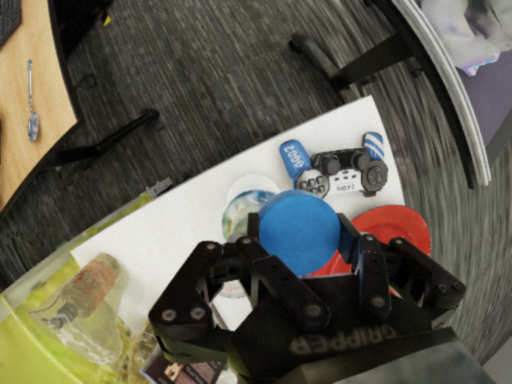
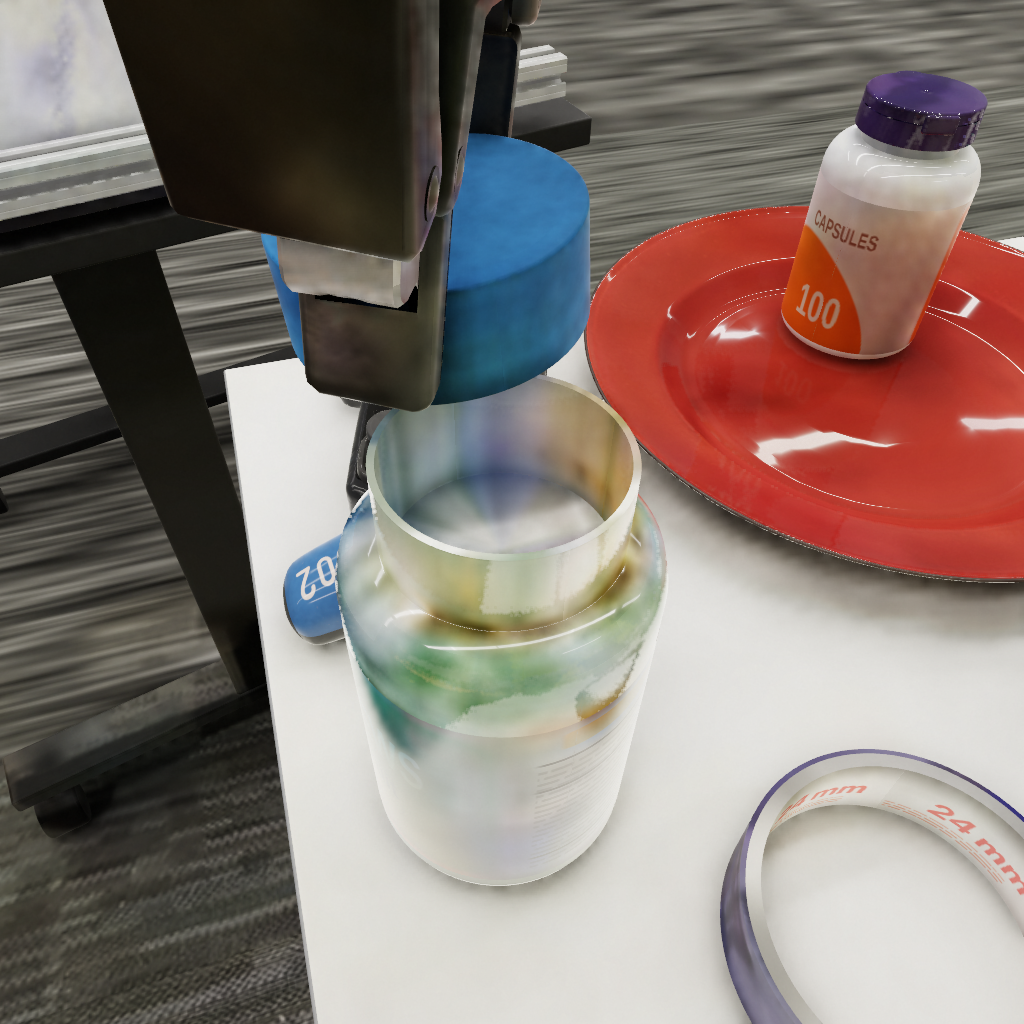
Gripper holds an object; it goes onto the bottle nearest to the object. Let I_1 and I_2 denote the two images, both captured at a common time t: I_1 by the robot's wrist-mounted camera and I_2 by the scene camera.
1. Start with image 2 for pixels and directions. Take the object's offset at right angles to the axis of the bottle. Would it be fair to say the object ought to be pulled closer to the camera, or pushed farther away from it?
pulled

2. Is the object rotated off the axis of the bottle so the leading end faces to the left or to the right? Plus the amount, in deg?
5° right

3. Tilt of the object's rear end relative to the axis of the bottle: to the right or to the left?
left
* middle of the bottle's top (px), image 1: [260, 240]
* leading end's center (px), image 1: [294, 228]
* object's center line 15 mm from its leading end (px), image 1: [298, 234]
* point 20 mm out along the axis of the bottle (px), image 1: [262, 252]
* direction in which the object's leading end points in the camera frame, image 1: [-0.03, -0.16, 0.99]
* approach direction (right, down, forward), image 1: [-0.05, -0.24, 0.97]
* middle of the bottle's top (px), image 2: [503, 455]
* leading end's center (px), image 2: [440, 308]
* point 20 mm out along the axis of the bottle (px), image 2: [505, 370]
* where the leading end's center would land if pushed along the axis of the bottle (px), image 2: [443, 367]
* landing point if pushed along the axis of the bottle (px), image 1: [290, 221]

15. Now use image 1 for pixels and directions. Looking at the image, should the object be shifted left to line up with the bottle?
Yes

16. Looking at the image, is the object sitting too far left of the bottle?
No

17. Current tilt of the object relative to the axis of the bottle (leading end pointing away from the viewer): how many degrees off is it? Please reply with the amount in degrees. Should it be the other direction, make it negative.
5
